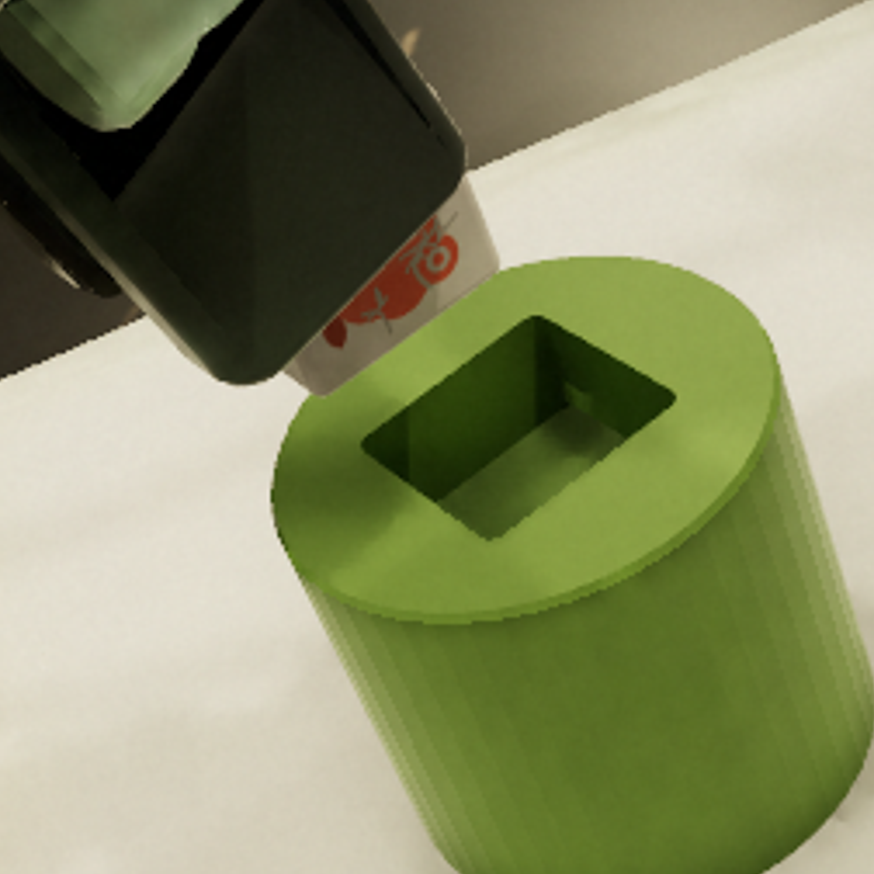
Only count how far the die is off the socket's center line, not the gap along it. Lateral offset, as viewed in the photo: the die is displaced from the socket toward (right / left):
Left

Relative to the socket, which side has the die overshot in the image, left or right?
Left

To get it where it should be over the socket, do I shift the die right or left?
right

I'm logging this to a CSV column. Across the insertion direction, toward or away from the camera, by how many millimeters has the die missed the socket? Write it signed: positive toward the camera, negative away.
-1.3
